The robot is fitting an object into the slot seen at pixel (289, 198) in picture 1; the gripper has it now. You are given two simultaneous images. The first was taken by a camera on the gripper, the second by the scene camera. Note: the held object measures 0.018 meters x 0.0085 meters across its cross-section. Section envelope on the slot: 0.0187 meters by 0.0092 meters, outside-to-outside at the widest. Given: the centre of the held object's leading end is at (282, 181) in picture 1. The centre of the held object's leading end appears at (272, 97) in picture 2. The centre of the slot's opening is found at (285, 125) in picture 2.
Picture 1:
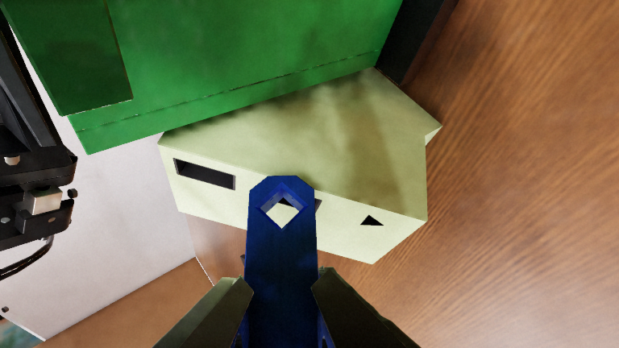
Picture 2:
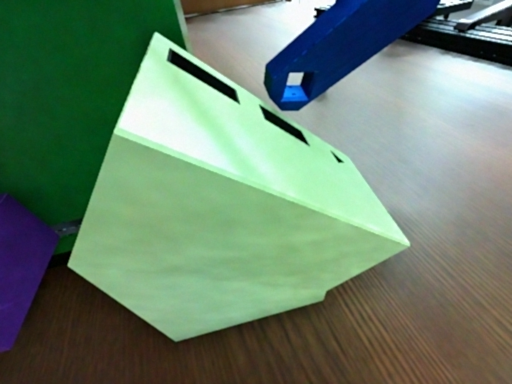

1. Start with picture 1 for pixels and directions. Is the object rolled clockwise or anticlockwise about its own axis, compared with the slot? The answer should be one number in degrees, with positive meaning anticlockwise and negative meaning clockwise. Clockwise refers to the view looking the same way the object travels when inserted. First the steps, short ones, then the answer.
Across its leading end, its midline runs from (263, 182) to (301, 181)
Matched to the slot, that would run from (263, 180) to (301, 182)
So it's rolled about 10° anticlockwise
Final answer: 10
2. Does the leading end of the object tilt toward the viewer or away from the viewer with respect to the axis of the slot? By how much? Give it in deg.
toward, 5 degrees
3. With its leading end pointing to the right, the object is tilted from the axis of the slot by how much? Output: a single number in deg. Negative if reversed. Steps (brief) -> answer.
Leading end at (282, 181)
30 mm back along its center line: (282, 289)
If it were straight, that would be at (252, 283)
The difference has a component of 30.5 px to the right
At about 4.09 px/mm, that's 30.5 / 4.09 = 7.5 mm
Its tail end leans asin(7.5 / 30) = 14° that way, so its leading end points to the left
Final answer: -14
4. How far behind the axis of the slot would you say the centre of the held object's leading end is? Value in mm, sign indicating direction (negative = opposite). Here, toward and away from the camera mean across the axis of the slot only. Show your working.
Picture 1: leading end at (282, 181), slot at (289, 198)
Picture 2: leading end at (272, 97), slot at (285, 125)
Let g be the gap along the axis, d the offset away from picture 1's camera, and s the offset to the right in picture 1
s ≈ -3.5 mm
In picture 1 it looks -4.3 mm out along the axis: 0.87 g + 0.49 d + 0.01 s = -4.3
In picture 2 it looks 4.3 mm out along the axis: 0.97 g - 0.21 d + 0.14 s = 4.3
Solving: g = 2.2 mm, d = -12.6 mm
Final answer: -12.6
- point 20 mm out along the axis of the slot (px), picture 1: (274, 255)
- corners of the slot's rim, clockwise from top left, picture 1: (263, 184), (319, 200), (313, 212), (261, 197)
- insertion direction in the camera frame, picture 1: [0.19, -0.80, 0.57]
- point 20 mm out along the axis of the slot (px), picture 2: (330, 71)
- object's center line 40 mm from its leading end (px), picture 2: (387, 5)
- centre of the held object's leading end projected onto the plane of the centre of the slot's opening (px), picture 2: (268, 102)
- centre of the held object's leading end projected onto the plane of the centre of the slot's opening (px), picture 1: (284, 175)
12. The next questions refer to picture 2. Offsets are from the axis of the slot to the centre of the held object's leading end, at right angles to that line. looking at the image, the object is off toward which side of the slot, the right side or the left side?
the left side
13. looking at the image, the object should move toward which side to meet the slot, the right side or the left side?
the right side
